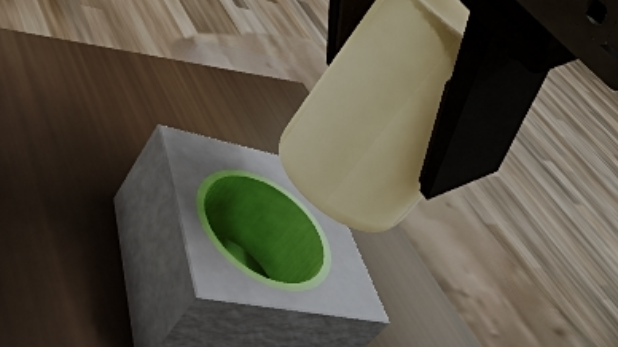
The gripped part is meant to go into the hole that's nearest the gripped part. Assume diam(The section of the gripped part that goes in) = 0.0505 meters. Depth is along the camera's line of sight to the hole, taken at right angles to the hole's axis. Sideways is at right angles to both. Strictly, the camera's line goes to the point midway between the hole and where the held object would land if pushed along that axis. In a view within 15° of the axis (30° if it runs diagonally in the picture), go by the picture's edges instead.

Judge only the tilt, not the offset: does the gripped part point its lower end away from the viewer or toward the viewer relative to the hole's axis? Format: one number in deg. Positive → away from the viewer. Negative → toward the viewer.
1
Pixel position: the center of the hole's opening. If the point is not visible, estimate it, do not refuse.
[265, 226]
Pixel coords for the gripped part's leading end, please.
[338, 179]
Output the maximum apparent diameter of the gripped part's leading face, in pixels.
143
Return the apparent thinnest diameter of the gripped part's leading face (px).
71
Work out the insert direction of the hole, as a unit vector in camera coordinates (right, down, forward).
[-0.49, 0.70, 0.51]
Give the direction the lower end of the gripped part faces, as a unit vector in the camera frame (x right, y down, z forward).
[-0.48, 0.71, 0.52]
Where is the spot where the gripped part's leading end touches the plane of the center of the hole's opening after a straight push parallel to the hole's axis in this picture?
[287, 241]
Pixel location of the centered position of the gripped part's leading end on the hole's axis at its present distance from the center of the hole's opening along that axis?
[315, 163]
